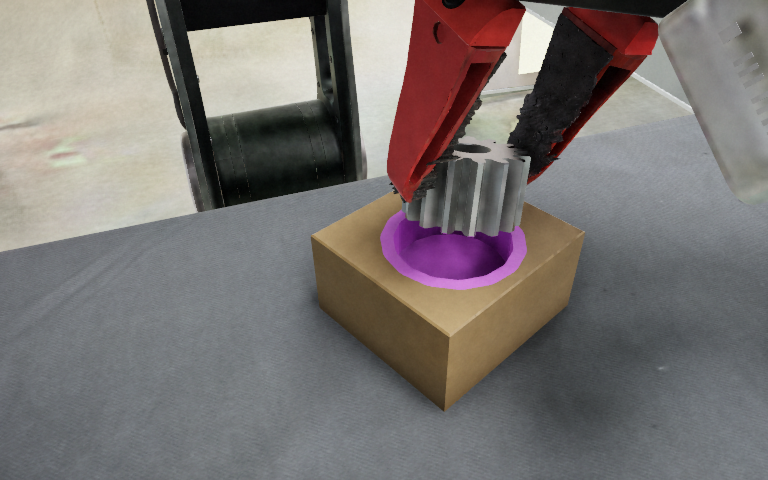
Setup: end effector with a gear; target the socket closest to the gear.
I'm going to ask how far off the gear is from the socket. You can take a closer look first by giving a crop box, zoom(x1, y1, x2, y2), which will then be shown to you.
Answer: zoom(320, 100, 560, 340)
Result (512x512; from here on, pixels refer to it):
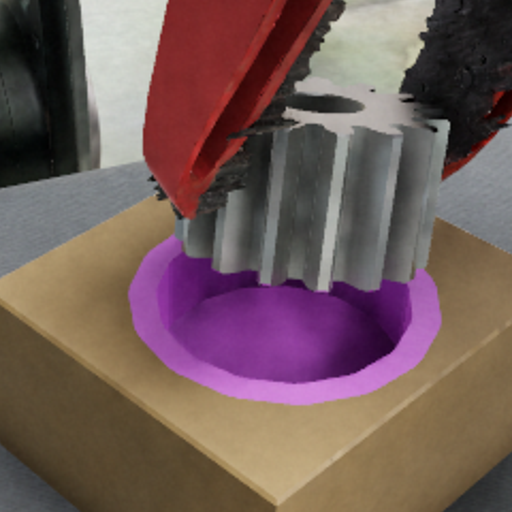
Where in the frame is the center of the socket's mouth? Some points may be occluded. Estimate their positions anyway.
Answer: (283, 297)
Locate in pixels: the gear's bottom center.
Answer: (299, 247)
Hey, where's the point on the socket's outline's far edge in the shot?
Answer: (289, 223)
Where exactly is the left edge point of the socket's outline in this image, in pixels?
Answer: (156, 288)
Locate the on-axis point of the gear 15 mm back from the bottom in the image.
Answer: (309, 161)
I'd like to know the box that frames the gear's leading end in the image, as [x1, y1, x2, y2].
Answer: [176, 209, 425, 293]
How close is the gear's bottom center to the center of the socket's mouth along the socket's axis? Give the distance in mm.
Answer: 10.0 mm
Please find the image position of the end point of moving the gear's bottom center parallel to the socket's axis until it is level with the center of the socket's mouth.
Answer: (295, 294)
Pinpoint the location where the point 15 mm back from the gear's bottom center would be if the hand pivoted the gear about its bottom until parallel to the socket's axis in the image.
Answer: (304, 173)
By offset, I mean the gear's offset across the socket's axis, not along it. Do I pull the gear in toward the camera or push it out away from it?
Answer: Pull it in toward the camera, 1.1 mm.
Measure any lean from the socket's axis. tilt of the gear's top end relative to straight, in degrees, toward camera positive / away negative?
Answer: -18°
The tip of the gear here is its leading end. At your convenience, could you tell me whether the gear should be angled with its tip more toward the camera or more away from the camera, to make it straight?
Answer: Away
